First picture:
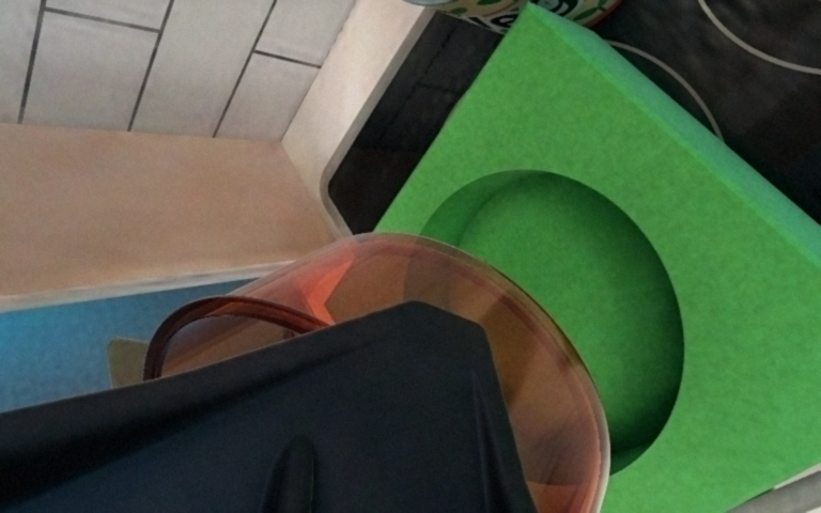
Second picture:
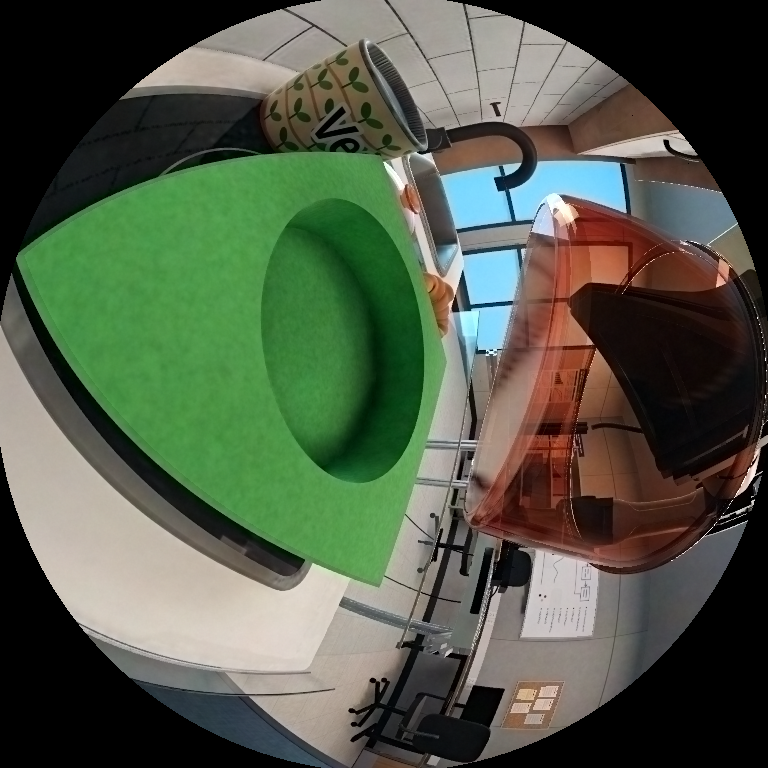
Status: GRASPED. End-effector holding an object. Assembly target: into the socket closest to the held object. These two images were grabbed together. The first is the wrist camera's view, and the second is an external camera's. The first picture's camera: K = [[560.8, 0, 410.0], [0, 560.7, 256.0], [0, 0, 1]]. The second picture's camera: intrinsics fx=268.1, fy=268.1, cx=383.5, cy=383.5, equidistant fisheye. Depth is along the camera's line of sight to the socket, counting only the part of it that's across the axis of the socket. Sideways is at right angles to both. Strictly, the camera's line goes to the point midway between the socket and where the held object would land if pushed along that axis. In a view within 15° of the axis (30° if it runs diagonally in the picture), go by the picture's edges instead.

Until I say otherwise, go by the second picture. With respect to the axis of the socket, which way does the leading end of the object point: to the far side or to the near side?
near side

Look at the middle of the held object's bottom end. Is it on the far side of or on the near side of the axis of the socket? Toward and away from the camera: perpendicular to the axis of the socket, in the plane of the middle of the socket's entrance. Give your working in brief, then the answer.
The second picture: leading end at (508, 358), socket at (378, 336)
The first picture: leading end at (427, 397), socket at (517, 327)
Let g be the gap along the axis, d the offset away from the second picture's camera, and s the offset downward in the second picture
s ≈ 8.7 mm
In the second picture it looks 30.7 mm out along the axis: 0.89 g + 0.46 d - 0.03 s = 30.7
In the first picture it looks 23.6 mm out along the axis: 0.56 g - 0.81 d + 0.18 s = 23.6
Solving: g = 36.0 mm, d = -2.3 mm
Answer: near side

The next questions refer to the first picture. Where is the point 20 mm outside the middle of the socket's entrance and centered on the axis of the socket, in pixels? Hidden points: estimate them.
(472, 343)

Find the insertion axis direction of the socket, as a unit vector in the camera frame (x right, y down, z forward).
[0.68, -0.09, 0.73]

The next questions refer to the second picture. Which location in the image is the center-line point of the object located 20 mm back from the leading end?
(580, 381)

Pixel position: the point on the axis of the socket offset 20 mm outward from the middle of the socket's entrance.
(445, 328)

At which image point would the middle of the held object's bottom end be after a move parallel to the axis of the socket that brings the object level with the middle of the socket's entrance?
(377, 366)

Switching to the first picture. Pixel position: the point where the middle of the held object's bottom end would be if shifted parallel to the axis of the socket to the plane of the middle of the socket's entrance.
(515, 360)
